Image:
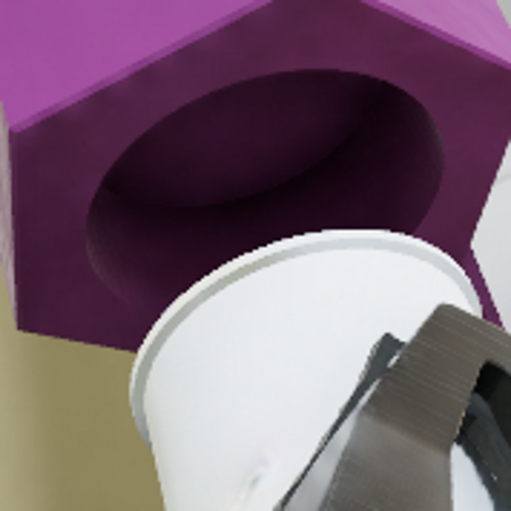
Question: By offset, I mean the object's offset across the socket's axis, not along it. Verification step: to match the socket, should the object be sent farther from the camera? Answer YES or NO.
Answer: NO
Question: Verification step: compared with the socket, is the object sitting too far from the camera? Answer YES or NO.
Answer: YES
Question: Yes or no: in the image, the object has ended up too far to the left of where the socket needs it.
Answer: Yes
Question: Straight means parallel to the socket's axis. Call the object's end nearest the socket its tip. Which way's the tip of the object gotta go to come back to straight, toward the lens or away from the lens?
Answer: Toward
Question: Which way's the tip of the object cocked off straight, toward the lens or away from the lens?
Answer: Away
